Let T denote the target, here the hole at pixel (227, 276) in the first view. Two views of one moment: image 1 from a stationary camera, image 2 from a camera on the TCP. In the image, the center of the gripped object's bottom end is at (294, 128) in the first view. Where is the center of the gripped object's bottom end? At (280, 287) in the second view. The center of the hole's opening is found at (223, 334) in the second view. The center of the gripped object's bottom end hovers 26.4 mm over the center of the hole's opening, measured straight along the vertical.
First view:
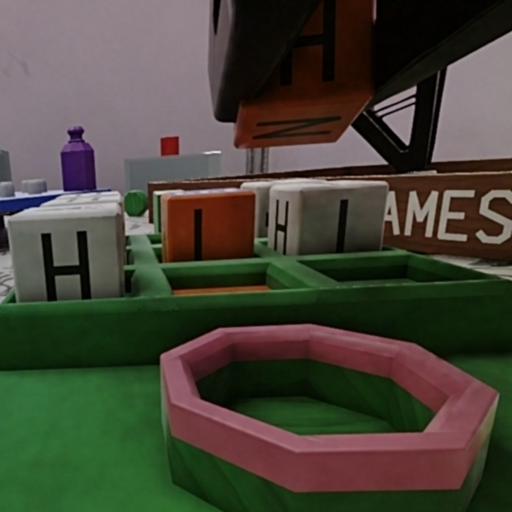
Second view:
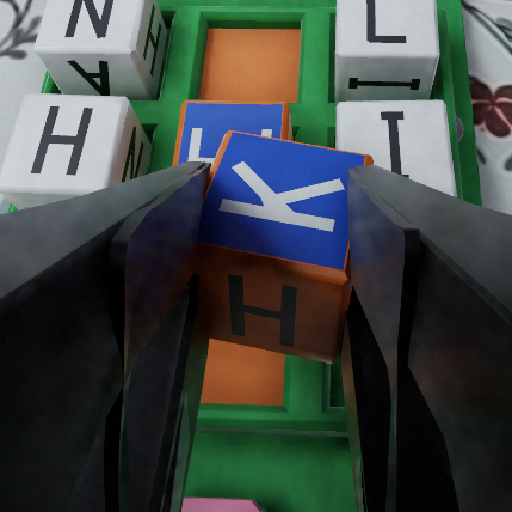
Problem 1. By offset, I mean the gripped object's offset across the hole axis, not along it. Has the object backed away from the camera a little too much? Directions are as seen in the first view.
Yes

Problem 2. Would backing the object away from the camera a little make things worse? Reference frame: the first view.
Yes

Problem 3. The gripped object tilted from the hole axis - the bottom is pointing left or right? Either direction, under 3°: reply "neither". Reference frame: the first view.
neither

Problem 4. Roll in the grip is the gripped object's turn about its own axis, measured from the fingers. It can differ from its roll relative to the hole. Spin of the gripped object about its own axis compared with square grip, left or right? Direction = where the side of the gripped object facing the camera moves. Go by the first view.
left

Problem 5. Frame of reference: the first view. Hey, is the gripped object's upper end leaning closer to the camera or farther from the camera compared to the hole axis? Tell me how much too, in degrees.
farther, 17°

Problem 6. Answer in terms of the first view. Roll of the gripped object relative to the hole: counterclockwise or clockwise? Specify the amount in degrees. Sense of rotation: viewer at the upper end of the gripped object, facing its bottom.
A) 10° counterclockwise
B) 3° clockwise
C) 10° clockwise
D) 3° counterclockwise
C

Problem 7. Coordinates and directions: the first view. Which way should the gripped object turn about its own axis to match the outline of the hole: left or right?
right
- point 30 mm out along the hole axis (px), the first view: (230, 111)
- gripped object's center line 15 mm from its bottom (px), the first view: (295, 44)
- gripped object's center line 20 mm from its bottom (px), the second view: (282, 194)
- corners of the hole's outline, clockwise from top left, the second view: (165, 266), (293, 269), (287, 409), (145, 406)
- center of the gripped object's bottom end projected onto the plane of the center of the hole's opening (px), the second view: (290, 329)
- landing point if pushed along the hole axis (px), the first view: (286, 272)

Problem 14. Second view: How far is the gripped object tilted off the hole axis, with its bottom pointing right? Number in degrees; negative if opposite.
-4

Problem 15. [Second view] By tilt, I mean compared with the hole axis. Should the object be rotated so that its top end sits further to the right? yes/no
no
